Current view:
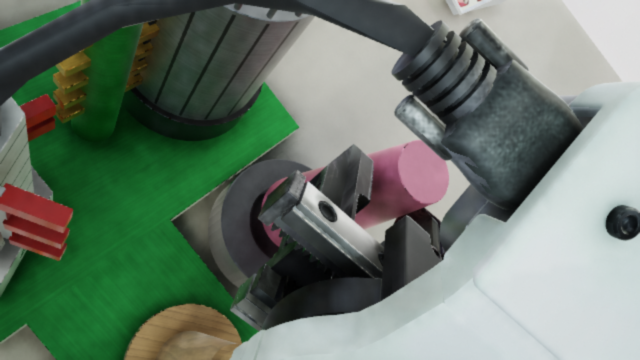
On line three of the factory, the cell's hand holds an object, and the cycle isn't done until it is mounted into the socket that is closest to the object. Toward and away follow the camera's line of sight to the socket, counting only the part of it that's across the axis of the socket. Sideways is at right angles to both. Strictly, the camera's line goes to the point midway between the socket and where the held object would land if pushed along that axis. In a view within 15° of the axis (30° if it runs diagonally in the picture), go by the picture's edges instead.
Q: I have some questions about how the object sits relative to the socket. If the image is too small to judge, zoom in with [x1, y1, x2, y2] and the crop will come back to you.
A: [210, 60, 470, 320]
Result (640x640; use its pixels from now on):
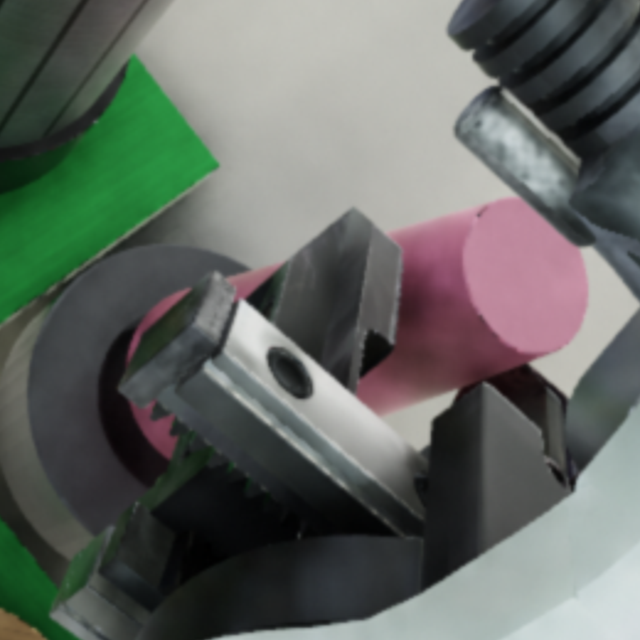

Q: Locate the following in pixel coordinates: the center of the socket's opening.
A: x=192, y=402

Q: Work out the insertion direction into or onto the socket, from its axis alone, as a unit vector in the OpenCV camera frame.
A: [-0.46, 0.30, 0.84]

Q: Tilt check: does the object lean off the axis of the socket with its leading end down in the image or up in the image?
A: Up

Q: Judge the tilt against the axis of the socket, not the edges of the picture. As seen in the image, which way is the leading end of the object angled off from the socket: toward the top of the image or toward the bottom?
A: top

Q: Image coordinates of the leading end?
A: x=213, y=380

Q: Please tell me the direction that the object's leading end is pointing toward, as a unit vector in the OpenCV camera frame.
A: [-0.49, 0.21, 0.85]

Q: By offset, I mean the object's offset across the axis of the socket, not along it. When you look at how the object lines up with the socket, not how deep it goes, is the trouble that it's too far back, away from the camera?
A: Yes

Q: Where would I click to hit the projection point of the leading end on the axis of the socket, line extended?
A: x=204, y=396

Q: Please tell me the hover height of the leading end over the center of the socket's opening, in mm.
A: 6.1

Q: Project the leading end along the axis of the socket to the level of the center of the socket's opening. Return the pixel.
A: x=201, y=386

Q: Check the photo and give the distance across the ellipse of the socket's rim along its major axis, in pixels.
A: 201

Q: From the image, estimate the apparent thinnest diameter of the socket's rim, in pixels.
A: 178
